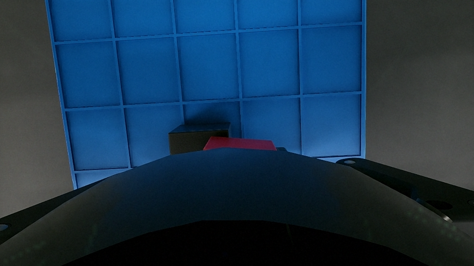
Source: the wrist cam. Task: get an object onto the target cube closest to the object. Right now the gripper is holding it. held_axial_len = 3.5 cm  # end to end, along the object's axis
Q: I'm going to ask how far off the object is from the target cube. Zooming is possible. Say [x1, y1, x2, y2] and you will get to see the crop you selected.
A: [130, 46, 350, 266]
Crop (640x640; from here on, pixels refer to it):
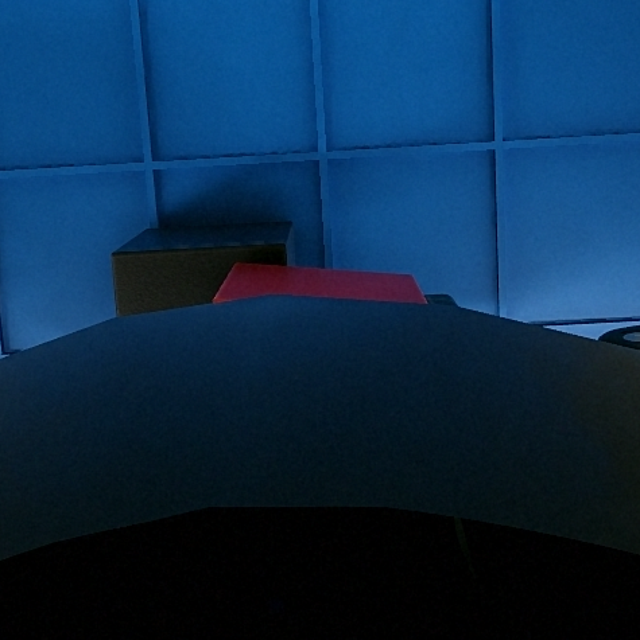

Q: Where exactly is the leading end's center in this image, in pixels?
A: [318, 354]

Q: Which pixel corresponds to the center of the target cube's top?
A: [204, 334]

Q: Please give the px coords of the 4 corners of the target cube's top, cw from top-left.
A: [108, 252], [286, 242], [297, 413], [125, 421]

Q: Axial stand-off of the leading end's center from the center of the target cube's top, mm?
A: 3 mm

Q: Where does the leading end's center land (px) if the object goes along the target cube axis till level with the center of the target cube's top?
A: [318, 351]

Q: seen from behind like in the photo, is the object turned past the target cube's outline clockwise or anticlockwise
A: clockwise

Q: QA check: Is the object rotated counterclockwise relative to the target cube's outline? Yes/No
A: No

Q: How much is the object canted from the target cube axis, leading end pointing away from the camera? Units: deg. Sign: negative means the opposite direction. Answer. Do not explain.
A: +1
